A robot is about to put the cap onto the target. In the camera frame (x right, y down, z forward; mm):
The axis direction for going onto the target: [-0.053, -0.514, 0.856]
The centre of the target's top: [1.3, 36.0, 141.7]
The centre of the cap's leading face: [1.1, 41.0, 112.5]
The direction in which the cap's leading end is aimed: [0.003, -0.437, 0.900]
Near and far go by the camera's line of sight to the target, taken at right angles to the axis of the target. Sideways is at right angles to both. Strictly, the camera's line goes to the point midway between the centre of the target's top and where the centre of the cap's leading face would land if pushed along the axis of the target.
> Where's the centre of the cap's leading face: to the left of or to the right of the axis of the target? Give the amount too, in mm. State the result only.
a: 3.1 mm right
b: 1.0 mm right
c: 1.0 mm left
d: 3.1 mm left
c

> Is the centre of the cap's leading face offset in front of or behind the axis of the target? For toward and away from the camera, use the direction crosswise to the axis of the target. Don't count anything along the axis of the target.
in front

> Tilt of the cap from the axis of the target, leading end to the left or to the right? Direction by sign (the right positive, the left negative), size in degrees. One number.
3
